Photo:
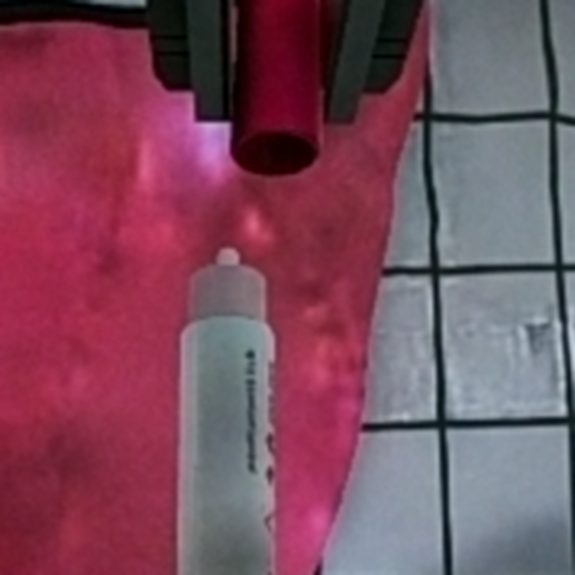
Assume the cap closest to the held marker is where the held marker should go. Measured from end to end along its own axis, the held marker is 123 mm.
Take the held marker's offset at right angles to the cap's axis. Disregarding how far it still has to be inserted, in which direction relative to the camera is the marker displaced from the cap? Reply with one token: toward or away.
toward
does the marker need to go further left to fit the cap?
no
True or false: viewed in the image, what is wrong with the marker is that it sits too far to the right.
False
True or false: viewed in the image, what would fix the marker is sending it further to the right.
True
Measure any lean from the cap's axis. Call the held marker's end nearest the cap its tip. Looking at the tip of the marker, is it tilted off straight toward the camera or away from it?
Away
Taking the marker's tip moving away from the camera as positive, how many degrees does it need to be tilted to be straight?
-5°
